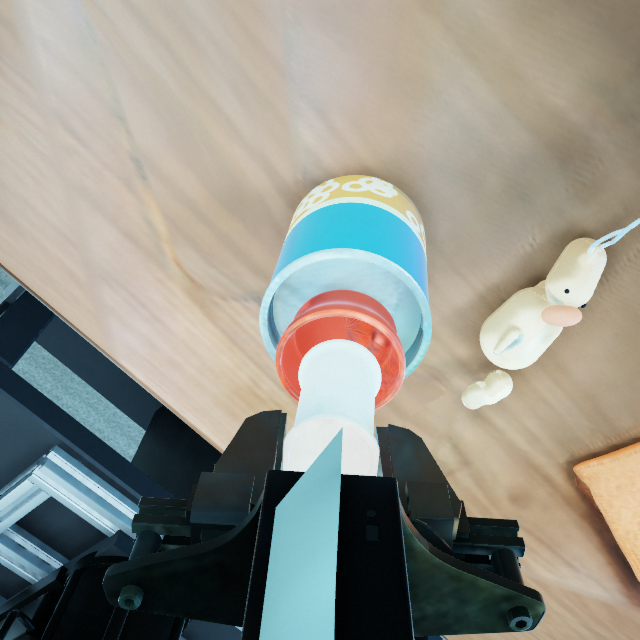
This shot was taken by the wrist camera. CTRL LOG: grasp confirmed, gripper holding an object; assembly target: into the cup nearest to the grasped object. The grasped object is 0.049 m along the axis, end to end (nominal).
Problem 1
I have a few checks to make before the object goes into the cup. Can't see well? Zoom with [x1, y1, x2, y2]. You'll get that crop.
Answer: [230, 280, 480, 530]
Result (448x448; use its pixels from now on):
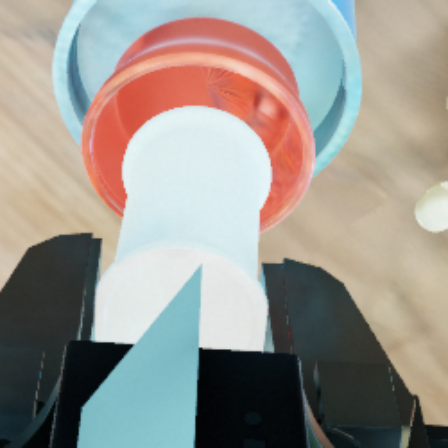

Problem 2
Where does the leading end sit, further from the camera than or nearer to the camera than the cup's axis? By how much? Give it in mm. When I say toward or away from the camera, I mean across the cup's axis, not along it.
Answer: 0 mm

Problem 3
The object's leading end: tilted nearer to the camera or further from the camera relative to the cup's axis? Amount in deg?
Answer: 7 degrees further

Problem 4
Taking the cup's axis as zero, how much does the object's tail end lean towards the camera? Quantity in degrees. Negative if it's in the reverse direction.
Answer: 7

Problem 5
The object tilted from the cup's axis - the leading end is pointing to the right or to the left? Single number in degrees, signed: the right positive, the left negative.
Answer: -1

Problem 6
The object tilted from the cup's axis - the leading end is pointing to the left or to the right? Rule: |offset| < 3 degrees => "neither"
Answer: neither

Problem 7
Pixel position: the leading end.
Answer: [197, 170]

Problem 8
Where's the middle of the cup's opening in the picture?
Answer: [196, 156]

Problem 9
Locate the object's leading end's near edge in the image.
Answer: [205, 105]

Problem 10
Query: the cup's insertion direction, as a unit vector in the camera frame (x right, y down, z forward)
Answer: [0.11, -0.53, 0.84]

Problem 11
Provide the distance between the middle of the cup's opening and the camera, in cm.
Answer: 24.7 cm

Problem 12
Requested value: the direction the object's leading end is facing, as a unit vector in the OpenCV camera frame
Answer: [0.08, -0.43, 0.90]

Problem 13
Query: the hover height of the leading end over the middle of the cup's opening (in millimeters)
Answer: 5

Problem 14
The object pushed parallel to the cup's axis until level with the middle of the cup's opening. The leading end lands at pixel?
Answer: [199, 156]

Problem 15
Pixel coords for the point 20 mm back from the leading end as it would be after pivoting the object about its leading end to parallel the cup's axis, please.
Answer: [188, 235]
